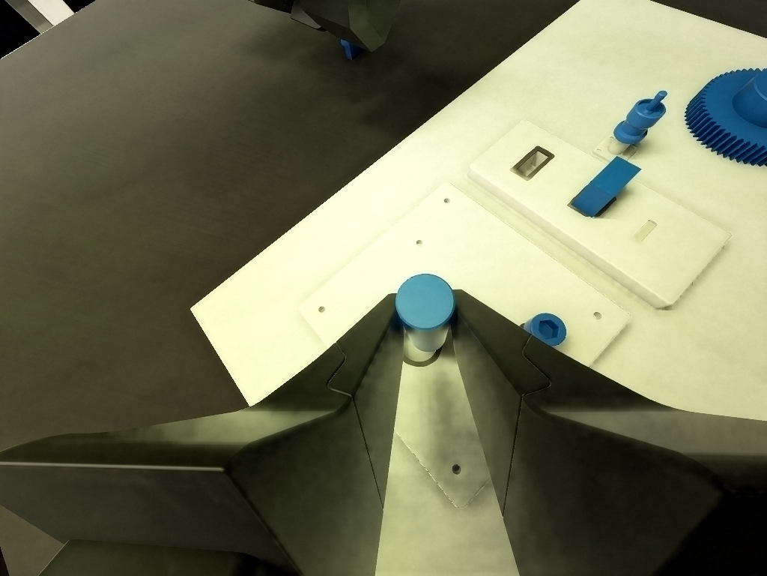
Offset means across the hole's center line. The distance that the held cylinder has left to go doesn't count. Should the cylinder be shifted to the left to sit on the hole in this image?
Yes

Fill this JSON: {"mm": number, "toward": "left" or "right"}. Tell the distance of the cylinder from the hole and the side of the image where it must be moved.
{"mm": 4.0, "toward": "left"}

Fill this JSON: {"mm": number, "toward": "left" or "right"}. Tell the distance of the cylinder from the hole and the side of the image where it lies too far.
{"mm": 4.0, "toward": "right"}

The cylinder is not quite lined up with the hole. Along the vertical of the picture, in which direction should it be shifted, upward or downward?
Downward

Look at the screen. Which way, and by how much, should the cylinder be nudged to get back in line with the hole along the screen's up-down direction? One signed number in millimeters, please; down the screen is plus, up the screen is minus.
+2.9 mm

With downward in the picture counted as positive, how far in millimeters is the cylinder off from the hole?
-2.9 mm

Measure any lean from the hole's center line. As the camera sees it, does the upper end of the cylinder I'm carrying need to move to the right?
Yes

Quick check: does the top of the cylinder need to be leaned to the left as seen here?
No.

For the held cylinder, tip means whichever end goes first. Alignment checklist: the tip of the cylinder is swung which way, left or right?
right
